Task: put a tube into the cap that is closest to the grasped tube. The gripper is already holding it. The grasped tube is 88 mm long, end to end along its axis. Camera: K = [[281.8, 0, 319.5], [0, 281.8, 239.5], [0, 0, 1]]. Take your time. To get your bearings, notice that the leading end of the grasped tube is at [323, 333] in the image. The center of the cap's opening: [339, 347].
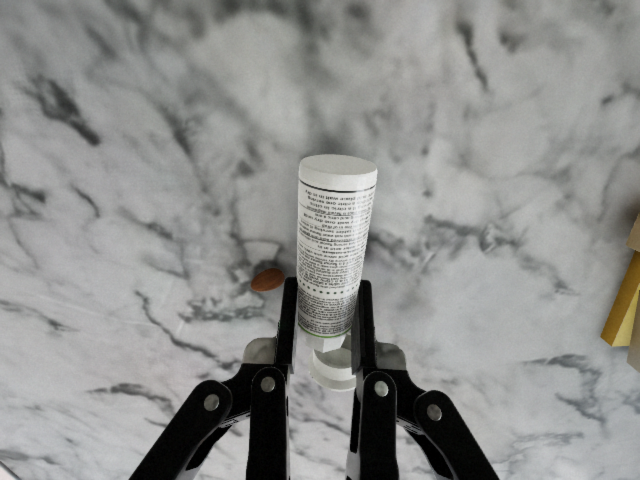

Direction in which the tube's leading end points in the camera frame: [-0.06, 0.87, 0.49]
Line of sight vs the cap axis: 46 deg
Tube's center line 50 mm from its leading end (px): [330, 251]
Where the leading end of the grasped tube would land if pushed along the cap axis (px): [322, 356]
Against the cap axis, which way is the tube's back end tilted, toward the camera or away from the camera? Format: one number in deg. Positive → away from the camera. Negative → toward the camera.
-6
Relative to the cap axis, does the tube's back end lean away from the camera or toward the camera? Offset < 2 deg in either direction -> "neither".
Toward
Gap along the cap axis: 15.8 mm
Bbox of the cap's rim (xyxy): [317, 332, 361, 366]
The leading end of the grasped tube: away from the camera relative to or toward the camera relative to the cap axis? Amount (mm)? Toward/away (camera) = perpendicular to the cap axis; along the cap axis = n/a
Toward, 7.1 mm
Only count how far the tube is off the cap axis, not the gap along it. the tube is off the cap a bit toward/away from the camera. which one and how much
toward, 7.1 mm
